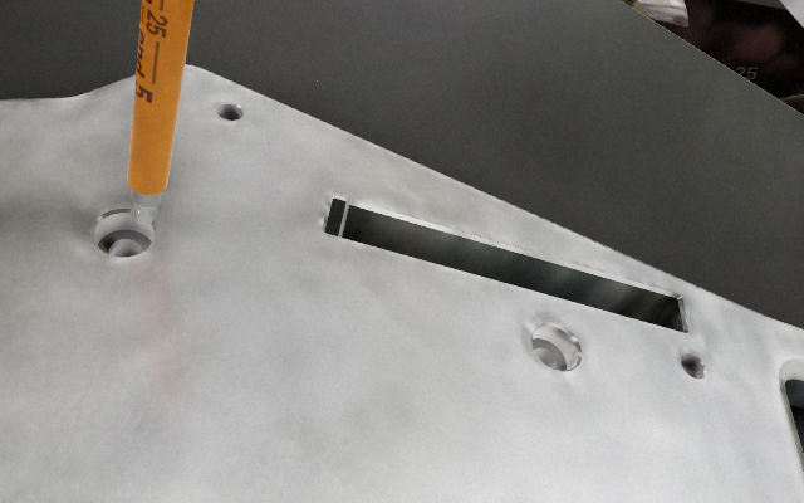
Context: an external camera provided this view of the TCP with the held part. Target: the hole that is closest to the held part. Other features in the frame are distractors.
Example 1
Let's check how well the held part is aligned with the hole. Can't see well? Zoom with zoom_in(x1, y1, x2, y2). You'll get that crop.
zoom_in(40, 120, 220, 300)
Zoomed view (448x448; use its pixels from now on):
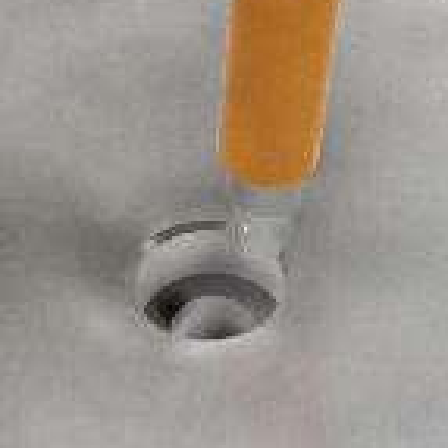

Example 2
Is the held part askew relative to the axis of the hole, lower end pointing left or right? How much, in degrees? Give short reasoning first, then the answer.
Lower end at (257, 246)
20 mm back along its center line: (276, 76)
If it were straight, that would be at (254, 83)
The difference has a component of 22.3 px right
At about 13.85 px/mm, that's 22.3 / 13.85 = 1.6 mm
Its upper end leans asin(1.6 / 20) = 5° that way, so its lower end points left
Final answer: left, 5°

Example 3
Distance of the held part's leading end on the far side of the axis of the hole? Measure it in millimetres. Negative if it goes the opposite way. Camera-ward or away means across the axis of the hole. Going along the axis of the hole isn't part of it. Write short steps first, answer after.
Lower end at (257, 246), hole at (210, 279)
Gap along the axis ≈ 1.4 mm
Pushed straight in, it lands at (257, 256)
Its miss has a component of 22.2 px to the far side
Scale that way ≈ 9.09 px/mm
Offset = 22.2 / 9.09 = 2.4 mm
Final answer: 2.4

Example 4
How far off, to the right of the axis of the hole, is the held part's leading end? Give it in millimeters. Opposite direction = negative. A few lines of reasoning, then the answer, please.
Lower end at (257, 246), hole at (210, 279)
Gap along the axis ≈ 1.4 mm
Pushed straight in, it lands at (257, 256)
Its miss has a component of 47.9 px right
Scale that way ≈ 12.55 px/mm
Offset = 47.9 / 12.55 = 3.8 mm
Final answer: 3.8

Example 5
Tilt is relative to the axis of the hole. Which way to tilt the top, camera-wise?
Toward the camera.

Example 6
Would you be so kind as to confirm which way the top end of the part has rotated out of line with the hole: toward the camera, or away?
Away

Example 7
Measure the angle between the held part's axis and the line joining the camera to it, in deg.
42°

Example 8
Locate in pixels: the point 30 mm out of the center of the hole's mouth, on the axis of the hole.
(196, 23)

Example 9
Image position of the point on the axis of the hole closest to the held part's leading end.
(209, 269)

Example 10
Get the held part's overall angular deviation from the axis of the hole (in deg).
5°
